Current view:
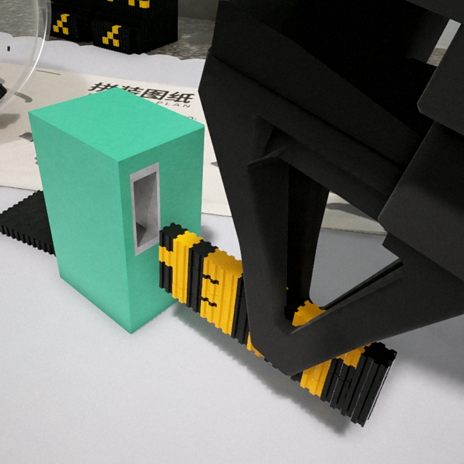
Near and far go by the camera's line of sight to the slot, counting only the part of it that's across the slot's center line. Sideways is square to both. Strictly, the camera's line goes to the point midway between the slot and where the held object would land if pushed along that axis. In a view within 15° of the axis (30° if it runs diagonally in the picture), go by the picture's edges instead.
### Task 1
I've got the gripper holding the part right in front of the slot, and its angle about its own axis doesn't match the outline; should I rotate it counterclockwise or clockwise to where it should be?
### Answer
Rotate it 2° counterclockwise.
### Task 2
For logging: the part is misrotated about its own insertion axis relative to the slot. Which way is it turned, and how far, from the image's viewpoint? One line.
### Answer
clockwise 2 degrees
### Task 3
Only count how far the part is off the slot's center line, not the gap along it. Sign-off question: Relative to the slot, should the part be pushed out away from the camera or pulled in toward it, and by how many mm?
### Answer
In toward the camera, 9 mm
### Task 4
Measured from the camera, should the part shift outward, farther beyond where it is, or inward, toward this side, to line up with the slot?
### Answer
Inward
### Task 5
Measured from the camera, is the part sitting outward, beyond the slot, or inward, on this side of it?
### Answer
Outward
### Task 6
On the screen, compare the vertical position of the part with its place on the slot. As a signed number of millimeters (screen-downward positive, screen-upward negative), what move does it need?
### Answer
-9 mm
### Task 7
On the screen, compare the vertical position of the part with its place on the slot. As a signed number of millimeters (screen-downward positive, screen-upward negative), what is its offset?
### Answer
+9 mm
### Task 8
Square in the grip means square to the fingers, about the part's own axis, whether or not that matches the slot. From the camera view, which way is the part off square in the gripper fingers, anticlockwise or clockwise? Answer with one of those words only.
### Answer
anticlockwise
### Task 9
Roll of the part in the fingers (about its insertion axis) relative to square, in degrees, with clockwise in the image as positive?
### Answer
-5°
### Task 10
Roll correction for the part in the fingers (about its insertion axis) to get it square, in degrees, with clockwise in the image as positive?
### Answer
5°
